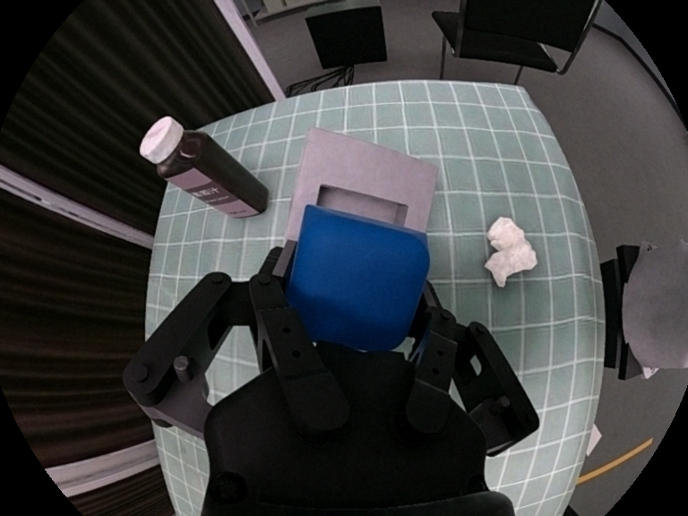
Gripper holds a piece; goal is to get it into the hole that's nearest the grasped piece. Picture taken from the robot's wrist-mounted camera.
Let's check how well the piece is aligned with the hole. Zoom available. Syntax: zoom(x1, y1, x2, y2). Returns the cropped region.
zoom(210, 130, 450, 370)
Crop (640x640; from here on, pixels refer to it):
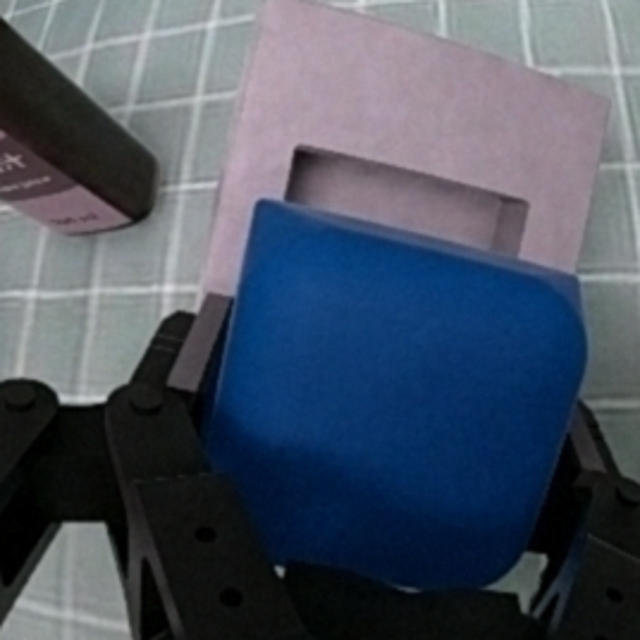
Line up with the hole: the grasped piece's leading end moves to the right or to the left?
Right
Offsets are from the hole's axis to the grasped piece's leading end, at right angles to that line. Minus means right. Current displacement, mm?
12 mm
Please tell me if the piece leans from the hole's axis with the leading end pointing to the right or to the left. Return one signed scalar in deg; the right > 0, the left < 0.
11.7
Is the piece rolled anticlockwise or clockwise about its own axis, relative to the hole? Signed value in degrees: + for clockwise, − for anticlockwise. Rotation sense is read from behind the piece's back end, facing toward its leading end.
1.3
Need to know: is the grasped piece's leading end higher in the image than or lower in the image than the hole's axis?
Lower
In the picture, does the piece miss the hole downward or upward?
It misses downward in the picture.
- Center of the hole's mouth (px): (393, 297)
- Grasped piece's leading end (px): (369, 357)
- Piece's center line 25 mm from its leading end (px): (380, 385)
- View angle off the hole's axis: 21.0°
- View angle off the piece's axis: 14.1°
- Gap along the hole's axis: 19 mm
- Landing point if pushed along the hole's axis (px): (349, 340)
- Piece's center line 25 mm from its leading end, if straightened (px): (404, 387)
